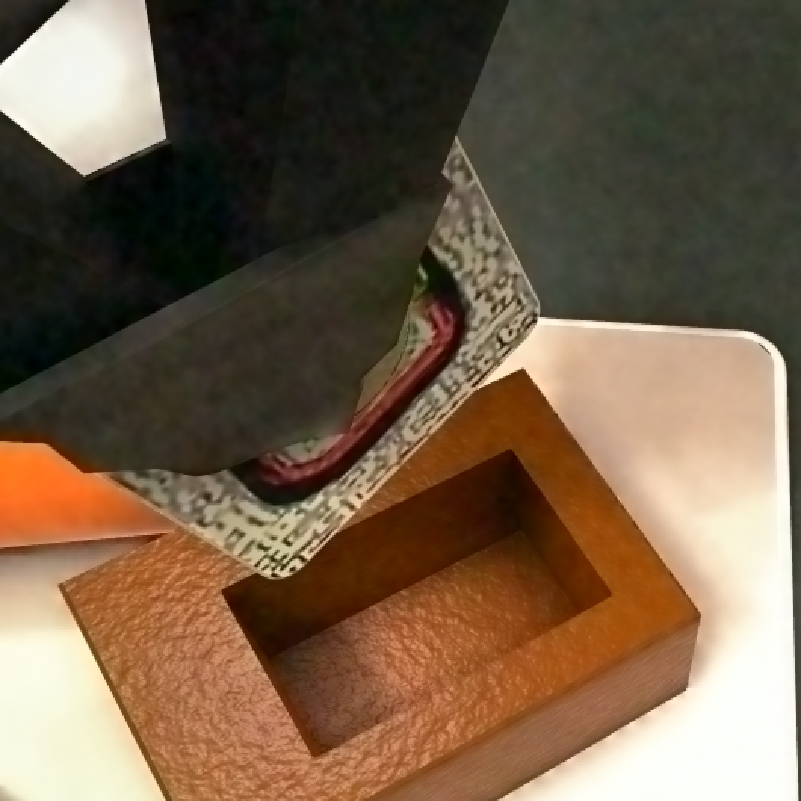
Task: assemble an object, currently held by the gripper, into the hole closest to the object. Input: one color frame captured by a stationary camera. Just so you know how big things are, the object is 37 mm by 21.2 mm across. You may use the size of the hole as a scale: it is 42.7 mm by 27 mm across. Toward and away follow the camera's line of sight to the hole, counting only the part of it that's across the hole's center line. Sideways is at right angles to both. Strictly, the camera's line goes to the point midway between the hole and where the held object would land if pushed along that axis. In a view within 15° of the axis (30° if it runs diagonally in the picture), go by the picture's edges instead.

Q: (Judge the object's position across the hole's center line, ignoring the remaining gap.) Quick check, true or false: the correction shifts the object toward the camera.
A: True
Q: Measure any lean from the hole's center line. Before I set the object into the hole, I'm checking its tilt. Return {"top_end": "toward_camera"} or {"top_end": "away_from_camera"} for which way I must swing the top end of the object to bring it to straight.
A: {"top_end": "away_from_camera"}
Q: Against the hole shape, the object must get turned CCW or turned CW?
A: CW
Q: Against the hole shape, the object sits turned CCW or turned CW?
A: CCW
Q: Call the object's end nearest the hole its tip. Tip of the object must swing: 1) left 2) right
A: 1
